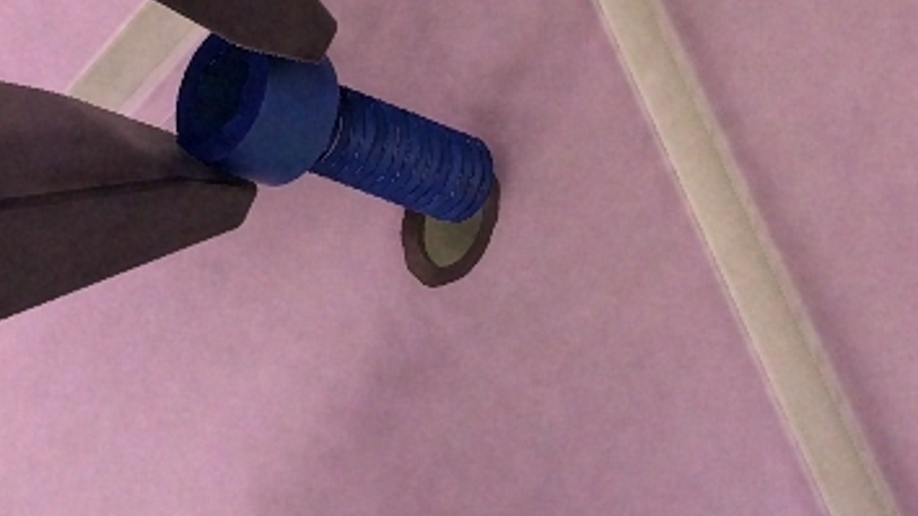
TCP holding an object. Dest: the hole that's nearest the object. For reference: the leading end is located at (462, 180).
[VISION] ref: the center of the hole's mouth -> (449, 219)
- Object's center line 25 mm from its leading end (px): (250, 106)
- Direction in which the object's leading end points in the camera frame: [0.74, 0.28, 0.61]
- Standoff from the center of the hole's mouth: 1 mm
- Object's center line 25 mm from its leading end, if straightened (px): (250, 107)
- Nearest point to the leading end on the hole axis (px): (441, 216)
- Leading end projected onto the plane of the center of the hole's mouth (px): (470, 183)
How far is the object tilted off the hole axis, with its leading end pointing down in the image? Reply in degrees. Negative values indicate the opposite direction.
0.2
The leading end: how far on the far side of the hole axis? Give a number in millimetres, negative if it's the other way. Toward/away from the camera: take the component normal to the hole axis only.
-1
